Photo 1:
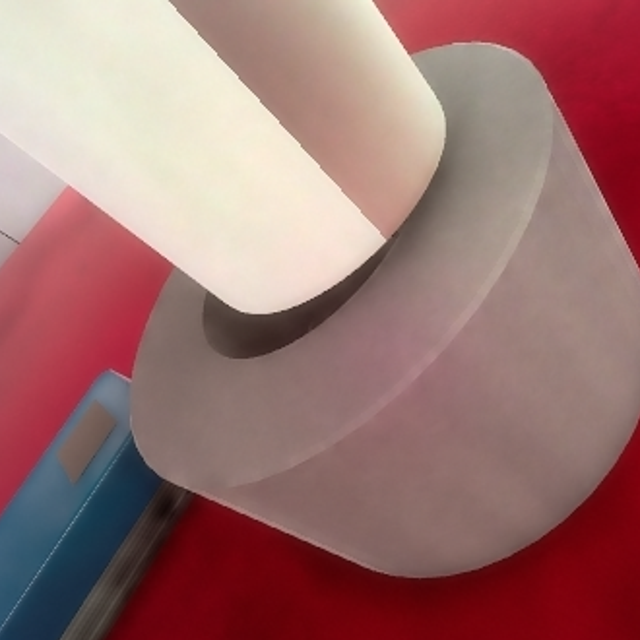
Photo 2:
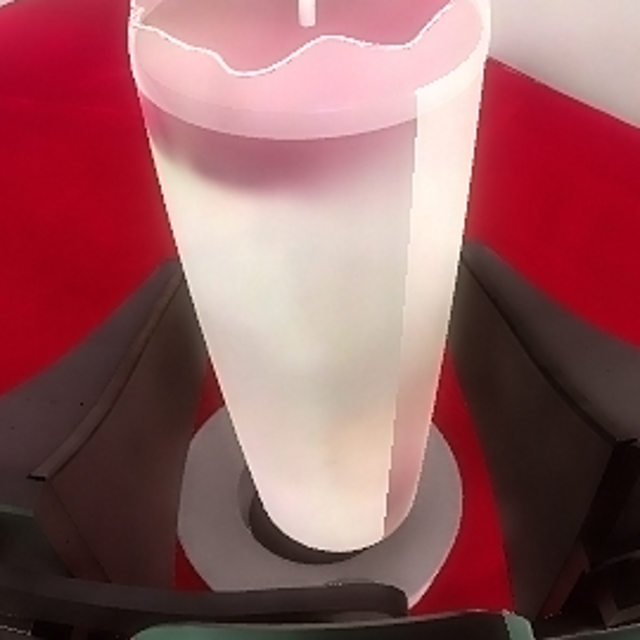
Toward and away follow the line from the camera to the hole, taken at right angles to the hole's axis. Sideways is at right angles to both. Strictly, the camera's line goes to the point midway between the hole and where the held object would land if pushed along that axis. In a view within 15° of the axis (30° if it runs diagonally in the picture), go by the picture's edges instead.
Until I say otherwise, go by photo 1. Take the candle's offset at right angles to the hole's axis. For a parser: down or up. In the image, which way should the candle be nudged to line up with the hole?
down
